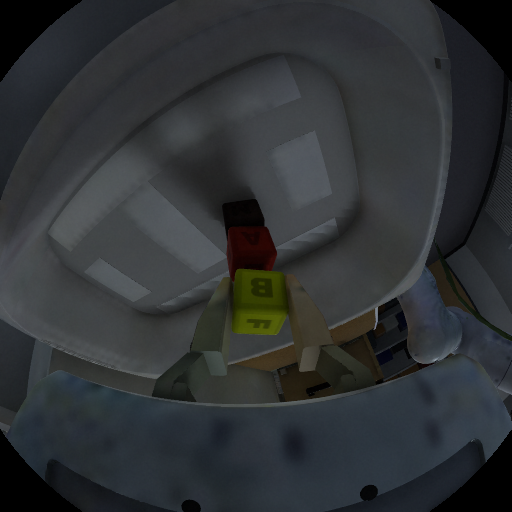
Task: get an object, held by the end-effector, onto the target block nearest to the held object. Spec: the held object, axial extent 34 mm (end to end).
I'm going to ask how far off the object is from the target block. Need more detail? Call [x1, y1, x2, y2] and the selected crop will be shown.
[190, 190, 300, 300]
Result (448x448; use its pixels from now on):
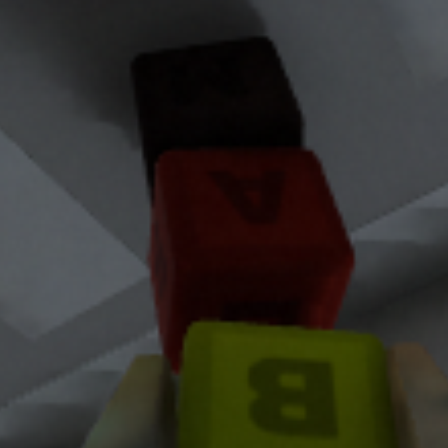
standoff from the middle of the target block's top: 13.9 mm
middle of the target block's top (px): [259, 324]

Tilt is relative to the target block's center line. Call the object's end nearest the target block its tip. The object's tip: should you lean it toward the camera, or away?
toward

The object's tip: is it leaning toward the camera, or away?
away

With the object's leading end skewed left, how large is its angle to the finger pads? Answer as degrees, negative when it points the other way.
-1

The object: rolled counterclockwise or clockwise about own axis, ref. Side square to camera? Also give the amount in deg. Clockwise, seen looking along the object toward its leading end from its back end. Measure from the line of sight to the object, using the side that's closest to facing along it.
9 degrees clockwise
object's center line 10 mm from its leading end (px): [275, 426]
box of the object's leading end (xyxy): [178, 312, 382, 440]
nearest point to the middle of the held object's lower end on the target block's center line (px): [275, 382]

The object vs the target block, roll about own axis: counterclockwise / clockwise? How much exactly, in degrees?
1 degree counterclockwise

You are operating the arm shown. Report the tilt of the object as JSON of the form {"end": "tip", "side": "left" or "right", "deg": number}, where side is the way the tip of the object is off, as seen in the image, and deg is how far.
{"end": "tip", "side": "right", "deg": 10}

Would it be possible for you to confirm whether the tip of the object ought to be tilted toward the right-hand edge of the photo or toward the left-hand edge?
It ought to be tilted toward the left-hand edge.
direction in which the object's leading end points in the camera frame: [-0.02, -0.68, 0.73]
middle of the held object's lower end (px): [274, 382]
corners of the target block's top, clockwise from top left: [183, 270], [357, 262], [322, 368], [170, 379]

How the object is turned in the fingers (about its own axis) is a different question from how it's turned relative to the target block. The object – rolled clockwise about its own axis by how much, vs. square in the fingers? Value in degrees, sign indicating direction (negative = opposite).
10
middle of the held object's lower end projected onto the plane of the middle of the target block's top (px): [258, 324]
